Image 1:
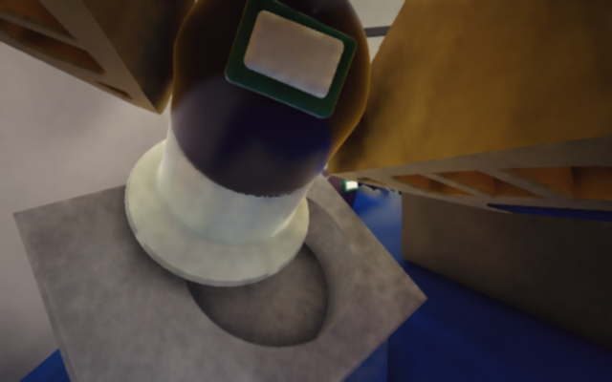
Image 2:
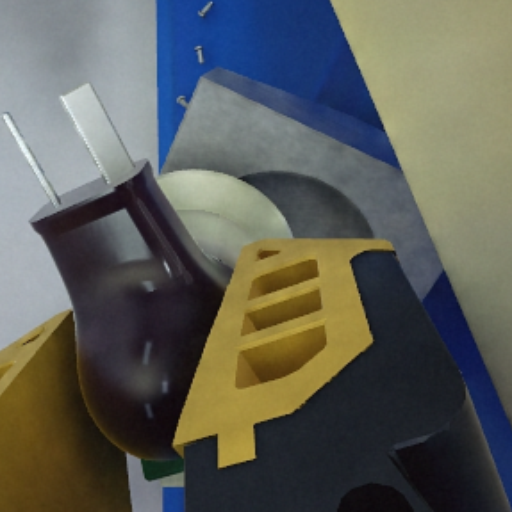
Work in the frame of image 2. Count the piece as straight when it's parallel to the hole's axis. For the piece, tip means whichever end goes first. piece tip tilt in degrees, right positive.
-5
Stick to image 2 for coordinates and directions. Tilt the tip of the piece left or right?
Right
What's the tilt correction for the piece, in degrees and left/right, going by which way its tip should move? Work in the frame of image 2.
5° right
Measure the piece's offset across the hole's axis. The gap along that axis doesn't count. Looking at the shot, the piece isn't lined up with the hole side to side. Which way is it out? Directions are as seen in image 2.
Left
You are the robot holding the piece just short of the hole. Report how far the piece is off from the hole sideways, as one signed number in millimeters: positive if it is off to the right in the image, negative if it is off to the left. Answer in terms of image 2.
-18.9 mm
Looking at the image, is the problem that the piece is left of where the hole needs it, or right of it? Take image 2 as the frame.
It's left of it.
